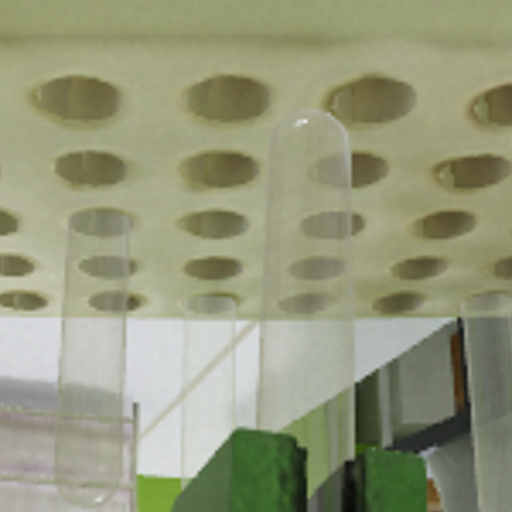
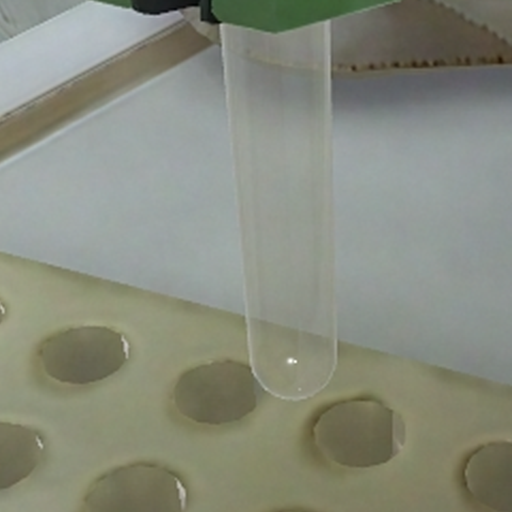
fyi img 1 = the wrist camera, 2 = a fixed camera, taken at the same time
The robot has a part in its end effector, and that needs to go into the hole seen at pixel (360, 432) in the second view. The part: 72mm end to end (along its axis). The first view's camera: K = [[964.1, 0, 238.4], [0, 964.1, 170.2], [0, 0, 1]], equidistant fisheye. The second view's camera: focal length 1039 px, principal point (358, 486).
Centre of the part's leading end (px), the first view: (310, 117)
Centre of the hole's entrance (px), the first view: (375, 101)
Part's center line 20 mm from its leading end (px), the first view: (308, 241)
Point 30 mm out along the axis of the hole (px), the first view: (392, 301)
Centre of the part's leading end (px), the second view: (295, 391)
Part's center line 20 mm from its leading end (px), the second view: (287, 256)
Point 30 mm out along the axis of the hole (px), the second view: (362, 245)
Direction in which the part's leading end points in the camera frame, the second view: [0.01, 0.75, 0.66]
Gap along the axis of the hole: 3 mm
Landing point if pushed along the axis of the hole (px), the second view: (296, 409)
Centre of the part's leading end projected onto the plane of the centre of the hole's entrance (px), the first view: (309, 97)
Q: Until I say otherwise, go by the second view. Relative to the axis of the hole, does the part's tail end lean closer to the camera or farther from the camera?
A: Farther
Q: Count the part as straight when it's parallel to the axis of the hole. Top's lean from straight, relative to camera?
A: 8° away from the camera.
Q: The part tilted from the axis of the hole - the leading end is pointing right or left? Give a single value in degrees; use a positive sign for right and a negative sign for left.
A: 0
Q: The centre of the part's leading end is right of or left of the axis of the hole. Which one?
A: Left
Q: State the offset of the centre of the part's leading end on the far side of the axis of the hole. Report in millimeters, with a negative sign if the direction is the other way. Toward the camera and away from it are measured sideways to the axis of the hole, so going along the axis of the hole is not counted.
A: +5
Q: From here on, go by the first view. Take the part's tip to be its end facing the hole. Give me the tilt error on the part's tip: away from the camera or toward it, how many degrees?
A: Away from the camera, 8°
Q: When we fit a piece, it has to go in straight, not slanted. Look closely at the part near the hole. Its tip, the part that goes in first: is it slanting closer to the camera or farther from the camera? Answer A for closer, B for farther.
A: B
